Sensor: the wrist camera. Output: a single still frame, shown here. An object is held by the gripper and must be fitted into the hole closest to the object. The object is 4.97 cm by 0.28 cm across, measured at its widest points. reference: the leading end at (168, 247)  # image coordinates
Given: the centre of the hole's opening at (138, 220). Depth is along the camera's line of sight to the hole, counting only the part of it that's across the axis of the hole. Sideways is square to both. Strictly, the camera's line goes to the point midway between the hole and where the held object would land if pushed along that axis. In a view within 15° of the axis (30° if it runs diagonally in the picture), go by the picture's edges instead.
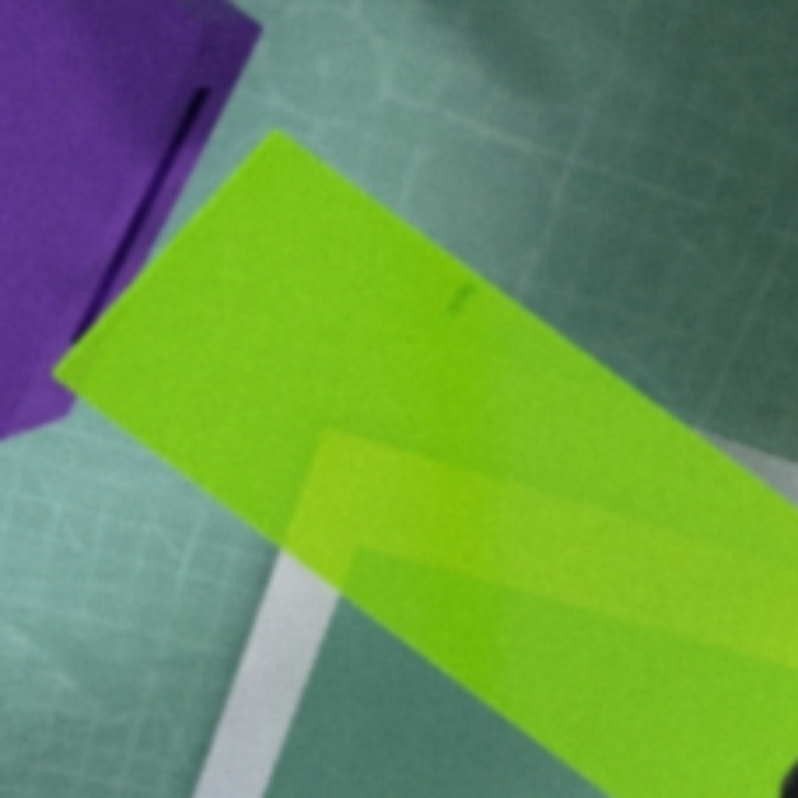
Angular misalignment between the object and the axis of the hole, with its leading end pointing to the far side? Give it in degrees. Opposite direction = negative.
-3.9

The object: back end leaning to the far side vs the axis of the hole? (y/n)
Yes

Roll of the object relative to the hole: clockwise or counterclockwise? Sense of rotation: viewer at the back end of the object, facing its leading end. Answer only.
Clockwise

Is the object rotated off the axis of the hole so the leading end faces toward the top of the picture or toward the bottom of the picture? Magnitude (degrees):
Down, 2.6 degrees

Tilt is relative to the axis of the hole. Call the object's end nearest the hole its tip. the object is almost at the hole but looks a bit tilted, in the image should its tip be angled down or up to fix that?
its tip should be angled up.
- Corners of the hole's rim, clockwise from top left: (196, 88), (212, 87), (84, 341), (68, 346)
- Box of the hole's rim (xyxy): [68, 87, 212, 346]
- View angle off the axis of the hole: 61.4 degrees
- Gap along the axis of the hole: 6.7 mm
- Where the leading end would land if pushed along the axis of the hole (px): (137, 222)
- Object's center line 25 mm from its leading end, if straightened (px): (287, 345)
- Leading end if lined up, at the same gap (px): (169, 246)
